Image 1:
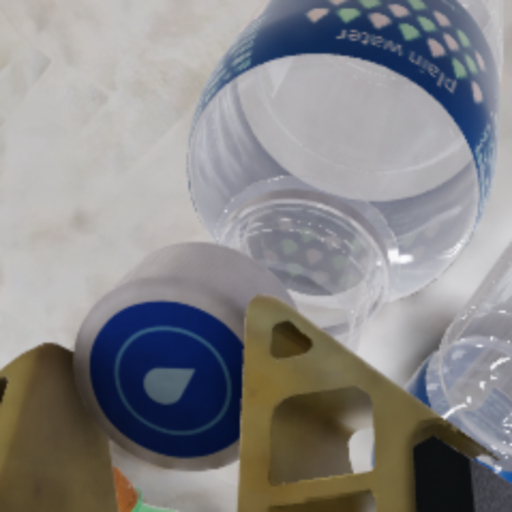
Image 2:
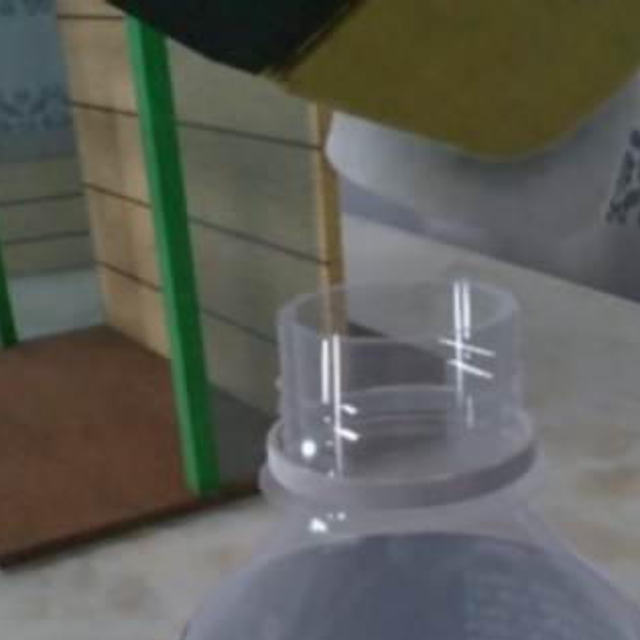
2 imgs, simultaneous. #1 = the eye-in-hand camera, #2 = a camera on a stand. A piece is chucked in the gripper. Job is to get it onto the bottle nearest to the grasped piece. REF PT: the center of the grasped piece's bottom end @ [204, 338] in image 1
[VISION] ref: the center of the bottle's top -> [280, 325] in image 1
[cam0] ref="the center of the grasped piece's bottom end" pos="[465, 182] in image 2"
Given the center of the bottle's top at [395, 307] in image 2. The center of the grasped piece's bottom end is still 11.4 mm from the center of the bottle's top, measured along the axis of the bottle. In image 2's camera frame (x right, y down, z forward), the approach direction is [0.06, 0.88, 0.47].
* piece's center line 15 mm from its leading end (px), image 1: [172, 381]
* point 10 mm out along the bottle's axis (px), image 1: [264, 367]
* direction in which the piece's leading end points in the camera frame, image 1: [0.36, -0.13, 0.92]
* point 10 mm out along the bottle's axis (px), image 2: [391, 211]
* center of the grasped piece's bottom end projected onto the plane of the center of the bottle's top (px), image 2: [467, 288]
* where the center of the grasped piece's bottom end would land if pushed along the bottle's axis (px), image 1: [226, 292]
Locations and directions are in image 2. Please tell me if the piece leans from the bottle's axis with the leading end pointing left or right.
left
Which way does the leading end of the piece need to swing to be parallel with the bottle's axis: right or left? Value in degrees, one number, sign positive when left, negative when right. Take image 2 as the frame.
-16
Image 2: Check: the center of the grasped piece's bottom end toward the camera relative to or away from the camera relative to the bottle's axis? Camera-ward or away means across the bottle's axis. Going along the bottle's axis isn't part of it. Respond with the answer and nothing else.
away
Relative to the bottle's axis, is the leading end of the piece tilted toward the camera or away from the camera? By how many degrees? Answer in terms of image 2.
away, 6°
